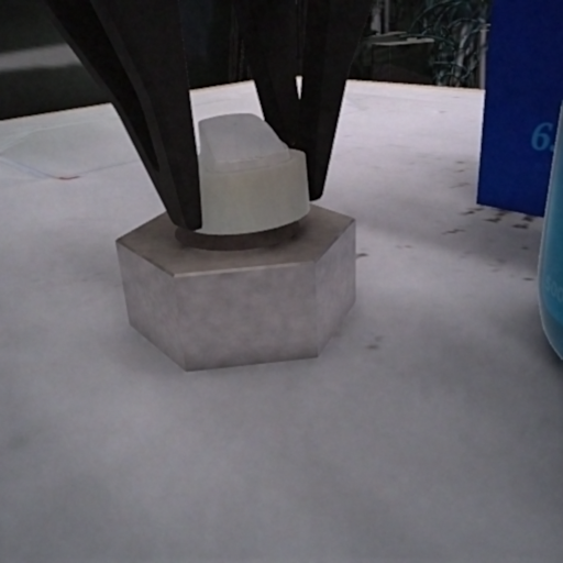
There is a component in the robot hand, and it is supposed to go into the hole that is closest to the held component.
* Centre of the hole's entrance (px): [237, 227]
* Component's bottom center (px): [248, 215]
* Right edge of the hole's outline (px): [299, 223]
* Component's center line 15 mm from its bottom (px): [240, 157]
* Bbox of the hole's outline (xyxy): [174, 208, 299, 251]
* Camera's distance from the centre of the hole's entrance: 16.7 cm
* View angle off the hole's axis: 71°
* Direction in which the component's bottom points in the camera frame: [0.12, 0.92, 0.36]
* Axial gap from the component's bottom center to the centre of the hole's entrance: 5 mm
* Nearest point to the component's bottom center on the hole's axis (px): [235, 210]
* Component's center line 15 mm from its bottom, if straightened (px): [244, 157]
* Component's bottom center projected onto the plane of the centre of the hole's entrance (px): [250, 233]

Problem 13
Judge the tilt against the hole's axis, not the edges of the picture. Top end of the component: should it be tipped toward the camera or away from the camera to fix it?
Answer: toward

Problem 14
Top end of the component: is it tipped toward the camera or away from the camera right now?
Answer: away

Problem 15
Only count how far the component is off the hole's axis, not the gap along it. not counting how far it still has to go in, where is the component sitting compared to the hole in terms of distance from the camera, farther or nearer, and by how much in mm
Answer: nearer, 5 mm

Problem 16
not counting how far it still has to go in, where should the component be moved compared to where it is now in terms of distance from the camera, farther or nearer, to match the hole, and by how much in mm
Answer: farther, 5 mm

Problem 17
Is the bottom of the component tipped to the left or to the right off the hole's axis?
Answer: Right

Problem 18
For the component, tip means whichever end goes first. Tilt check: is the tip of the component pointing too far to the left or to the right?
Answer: right

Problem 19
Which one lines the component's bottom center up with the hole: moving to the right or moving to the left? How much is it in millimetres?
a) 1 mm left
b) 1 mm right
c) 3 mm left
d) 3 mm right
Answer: c

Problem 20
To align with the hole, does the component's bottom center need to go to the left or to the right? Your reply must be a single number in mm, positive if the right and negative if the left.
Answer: -3
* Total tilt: 5°
